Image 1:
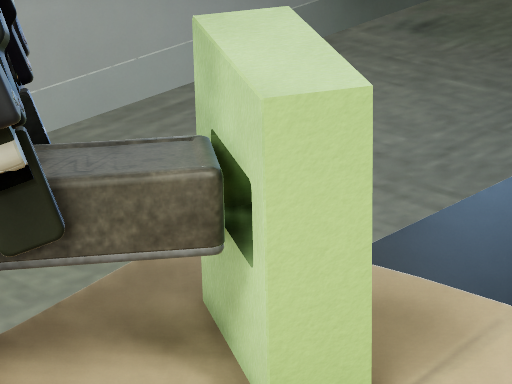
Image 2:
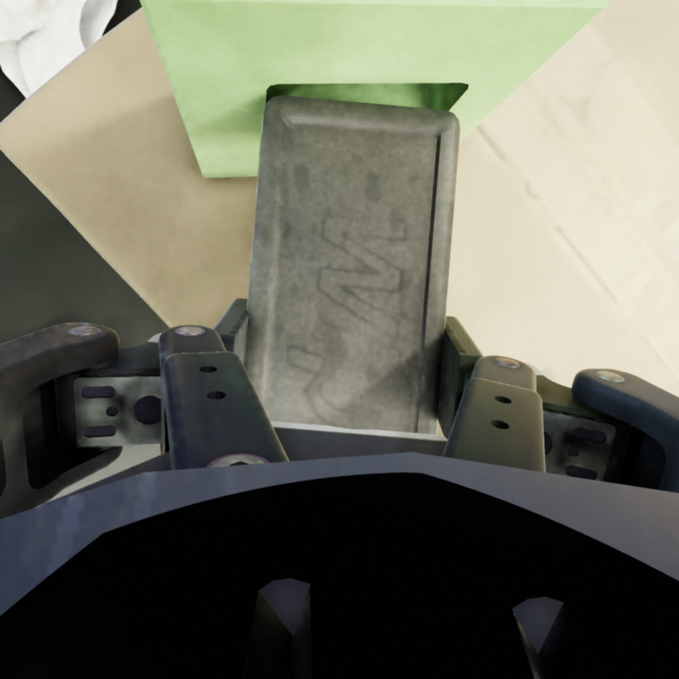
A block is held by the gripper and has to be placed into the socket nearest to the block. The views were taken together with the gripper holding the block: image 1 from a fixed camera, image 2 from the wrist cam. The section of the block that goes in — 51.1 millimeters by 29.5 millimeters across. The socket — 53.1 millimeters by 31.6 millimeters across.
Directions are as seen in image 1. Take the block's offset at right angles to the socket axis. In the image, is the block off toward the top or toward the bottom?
Top
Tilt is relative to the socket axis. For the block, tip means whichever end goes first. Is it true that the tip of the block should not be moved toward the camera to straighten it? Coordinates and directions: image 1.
Yes
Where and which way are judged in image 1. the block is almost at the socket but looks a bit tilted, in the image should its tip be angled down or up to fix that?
its tip should be angled up.
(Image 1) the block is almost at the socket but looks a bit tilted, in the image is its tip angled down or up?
its tip is angled down.
